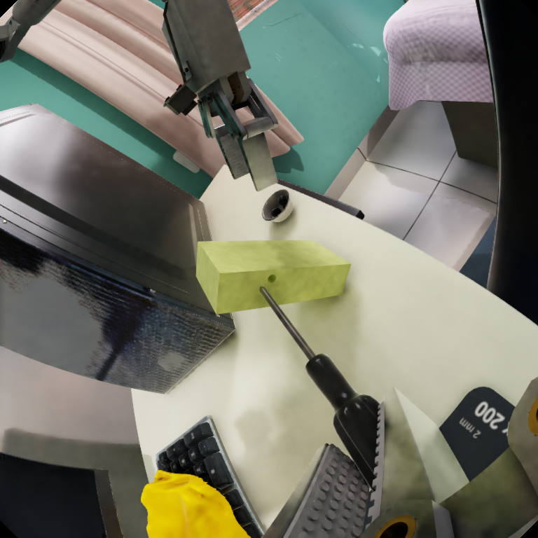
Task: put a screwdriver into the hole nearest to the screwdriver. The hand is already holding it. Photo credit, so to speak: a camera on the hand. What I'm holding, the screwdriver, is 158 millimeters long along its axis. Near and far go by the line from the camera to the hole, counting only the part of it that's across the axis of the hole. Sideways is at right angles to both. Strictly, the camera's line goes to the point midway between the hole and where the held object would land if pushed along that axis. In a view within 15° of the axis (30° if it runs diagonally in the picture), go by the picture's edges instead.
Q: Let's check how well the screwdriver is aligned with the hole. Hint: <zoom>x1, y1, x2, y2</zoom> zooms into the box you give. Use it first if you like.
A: <zoom>190, 250, 290, 350</zoom>
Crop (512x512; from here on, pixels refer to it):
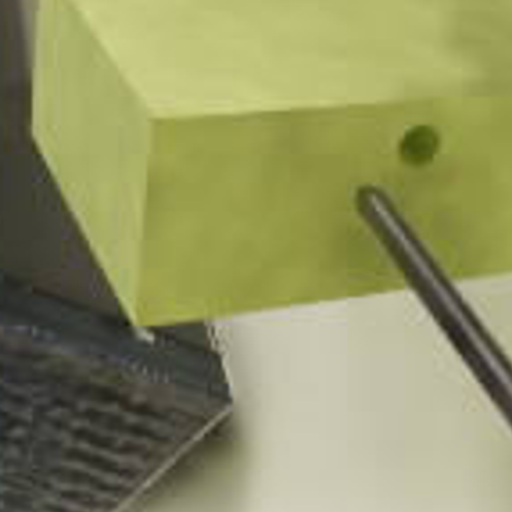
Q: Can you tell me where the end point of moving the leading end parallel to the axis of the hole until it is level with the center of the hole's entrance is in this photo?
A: [343, 166]
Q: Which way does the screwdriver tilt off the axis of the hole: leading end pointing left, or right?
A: right
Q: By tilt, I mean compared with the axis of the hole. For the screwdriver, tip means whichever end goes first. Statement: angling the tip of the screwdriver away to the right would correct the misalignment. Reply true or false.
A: false
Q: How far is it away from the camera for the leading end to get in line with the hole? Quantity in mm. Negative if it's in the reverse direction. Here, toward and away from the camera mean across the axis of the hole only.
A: 6
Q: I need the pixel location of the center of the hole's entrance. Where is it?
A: [419, 146]
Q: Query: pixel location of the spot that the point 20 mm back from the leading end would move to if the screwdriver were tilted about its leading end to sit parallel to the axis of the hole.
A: [433, 263]
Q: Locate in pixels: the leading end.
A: [350, 174]
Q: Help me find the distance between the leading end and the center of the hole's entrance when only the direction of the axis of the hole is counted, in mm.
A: 2
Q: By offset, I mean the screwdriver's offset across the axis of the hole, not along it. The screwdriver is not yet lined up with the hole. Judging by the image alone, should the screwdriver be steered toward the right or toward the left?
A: Toward the right
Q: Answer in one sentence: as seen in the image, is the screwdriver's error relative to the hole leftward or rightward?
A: Its error is leftward.
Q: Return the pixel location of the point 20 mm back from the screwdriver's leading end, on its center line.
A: [421, 272]
